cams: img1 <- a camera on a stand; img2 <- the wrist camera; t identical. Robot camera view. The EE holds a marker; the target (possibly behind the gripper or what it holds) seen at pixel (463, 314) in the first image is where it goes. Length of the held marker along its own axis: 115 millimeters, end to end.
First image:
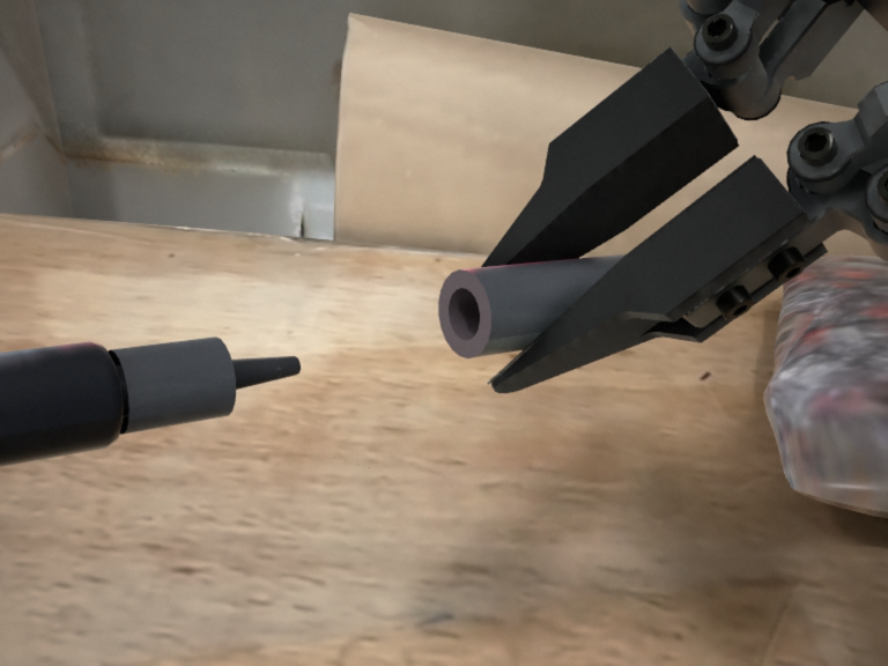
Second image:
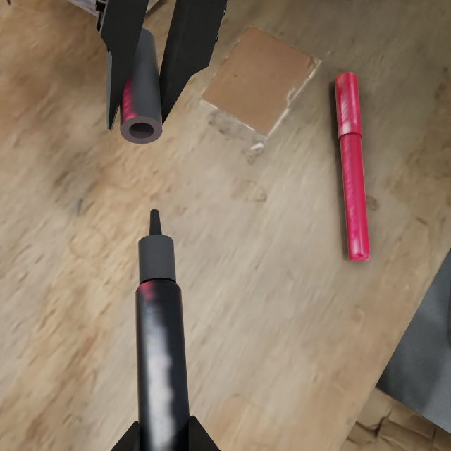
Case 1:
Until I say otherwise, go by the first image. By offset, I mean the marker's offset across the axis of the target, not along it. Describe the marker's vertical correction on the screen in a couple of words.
Move it up
